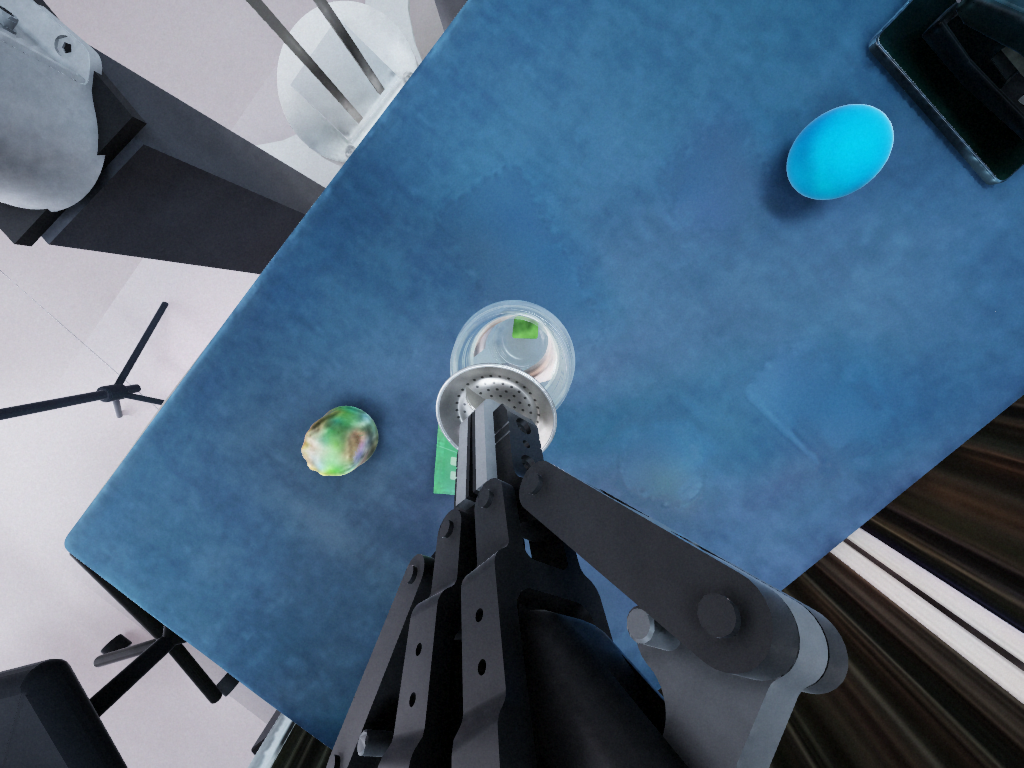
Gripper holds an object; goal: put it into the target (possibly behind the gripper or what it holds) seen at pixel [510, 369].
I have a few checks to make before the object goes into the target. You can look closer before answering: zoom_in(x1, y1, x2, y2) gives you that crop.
zoom_in(410, 240, 630, 460)
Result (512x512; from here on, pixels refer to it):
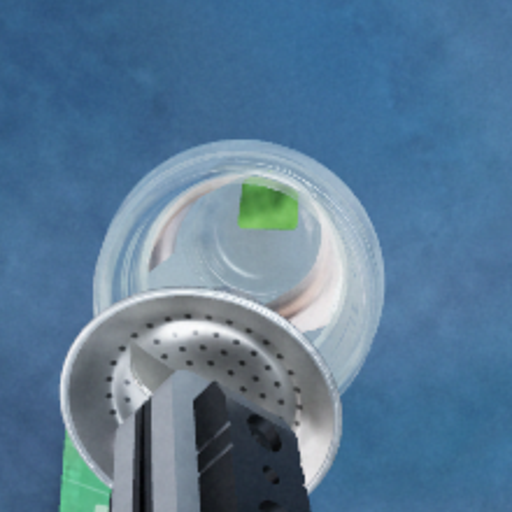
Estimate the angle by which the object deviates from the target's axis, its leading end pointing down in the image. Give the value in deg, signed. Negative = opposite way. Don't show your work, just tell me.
-19.3
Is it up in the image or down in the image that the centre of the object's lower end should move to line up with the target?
Up
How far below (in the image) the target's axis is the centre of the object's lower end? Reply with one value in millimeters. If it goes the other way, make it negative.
5.2
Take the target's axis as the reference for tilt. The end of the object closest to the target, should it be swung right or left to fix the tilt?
It should be swung left.
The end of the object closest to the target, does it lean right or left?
It leans right.
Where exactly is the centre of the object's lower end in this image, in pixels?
[224, 334]
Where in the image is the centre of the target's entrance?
[234, 302]
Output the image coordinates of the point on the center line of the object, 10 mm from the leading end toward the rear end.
[215, 362]
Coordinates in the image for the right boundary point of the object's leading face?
[280, 337]
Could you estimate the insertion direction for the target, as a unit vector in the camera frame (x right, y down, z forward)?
[0.05, -0.18, 0.98]
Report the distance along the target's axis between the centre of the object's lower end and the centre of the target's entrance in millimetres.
Hard to tell when looking along the axis: about 3 to 22 mm. A side view would help.
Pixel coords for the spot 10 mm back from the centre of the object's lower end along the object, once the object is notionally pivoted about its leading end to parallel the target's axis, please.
[221, 344]
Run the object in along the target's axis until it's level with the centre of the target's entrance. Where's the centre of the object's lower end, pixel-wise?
[226, 328]
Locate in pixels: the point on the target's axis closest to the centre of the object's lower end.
[233, 306]
